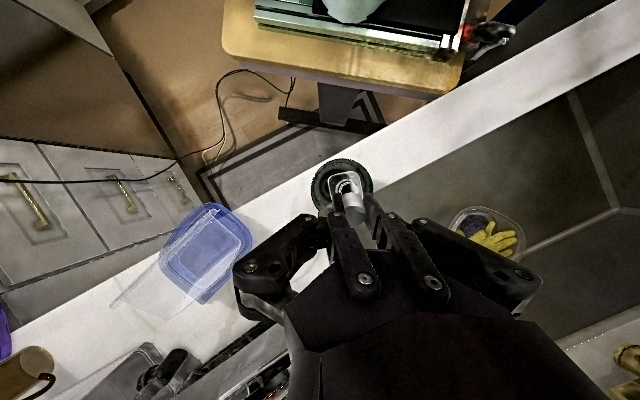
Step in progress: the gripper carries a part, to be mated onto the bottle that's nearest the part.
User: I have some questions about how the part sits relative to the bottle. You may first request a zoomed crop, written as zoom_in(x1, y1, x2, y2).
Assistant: zoom_in(290, 150, 390, 250)
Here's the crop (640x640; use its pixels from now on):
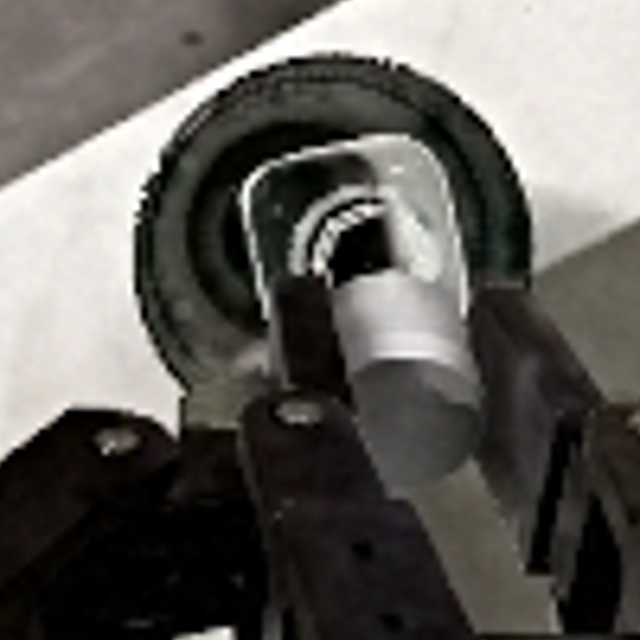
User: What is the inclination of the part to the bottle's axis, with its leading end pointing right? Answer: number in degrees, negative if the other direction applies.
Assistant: -1
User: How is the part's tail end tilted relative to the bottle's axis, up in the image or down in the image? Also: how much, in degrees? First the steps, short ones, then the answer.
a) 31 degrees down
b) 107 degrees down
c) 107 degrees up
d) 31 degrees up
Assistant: Leading end at [382, 338]
10 mm back along its center line: [391, 383]
If it were straight, that would be at [392, 347]
The difference has a component of 37.5 px down in the image
At about 7.4 px/mm, that's 37.5 / 7.4 = 5.1 mm
Its tail end leans asin(5.1 / 10) = 31° that way, so its leading end points up in the image
Answer: a
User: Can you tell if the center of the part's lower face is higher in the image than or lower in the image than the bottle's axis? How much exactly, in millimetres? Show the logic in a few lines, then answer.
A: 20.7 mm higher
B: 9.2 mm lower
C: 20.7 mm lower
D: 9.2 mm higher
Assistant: Leading end at [382, 338], bottle at [375, 264]
Gap along the axis ≈ 15.8 mm
Pushed straight on, it lands at [368, 325]
Its miss has a component of 60.1 px down in the image
Scale that way ≈ 6.5 px/mm
Offset = 60.1 / 6.5 = 9.2 mm
Answer: B
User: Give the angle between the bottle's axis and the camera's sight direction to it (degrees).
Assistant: 8
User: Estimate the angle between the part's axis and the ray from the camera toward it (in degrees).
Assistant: 39
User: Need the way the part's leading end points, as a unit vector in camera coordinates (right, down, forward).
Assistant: [0.00, -0.60, 0.80]
